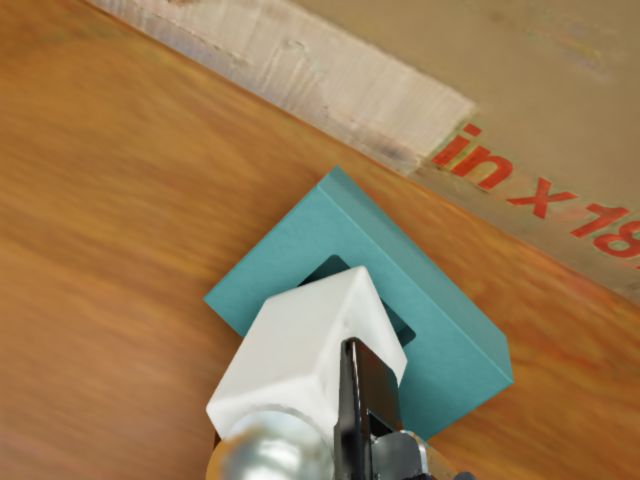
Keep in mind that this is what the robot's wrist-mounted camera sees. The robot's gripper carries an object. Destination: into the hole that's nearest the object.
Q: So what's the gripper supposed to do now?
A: Twist the object 21.3 deg anticlockwise, as seen from its rear end. Then guide it straight in.

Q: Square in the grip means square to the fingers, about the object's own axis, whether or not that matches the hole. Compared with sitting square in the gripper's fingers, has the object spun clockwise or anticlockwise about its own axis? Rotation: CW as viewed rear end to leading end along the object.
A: clockwise

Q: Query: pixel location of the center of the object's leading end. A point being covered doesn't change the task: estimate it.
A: (336, 329)

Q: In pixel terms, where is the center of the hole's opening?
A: (335, 328)

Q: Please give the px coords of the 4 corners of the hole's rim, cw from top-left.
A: (258, 321), (334, 252), (418, 335), (336, 398)

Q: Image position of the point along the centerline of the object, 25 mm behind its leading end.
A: (317, 370)

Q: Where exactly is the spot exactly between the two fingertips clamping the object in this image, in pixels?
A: (307, 381)

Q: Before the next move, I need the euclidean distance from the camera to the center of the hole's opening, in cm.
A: 18.1 cm

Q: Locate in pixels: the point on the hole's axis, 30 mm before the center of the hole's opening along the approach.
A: (313, 381)

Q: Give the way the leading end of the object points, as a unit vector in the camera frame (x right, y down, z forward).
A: [0.23, -0.31, 0.92]

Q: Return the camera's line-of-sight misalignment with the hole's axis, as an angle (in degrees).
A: 30.2

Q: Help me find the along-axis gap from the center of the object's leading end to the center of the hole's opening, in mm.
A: 0.6

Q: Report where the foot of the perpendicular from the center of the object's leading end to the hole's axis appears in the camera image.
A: (335, 329)

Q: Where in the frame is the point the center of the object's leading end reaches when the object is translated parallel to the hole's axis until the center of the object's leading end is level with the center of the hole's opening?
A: (336, 328)
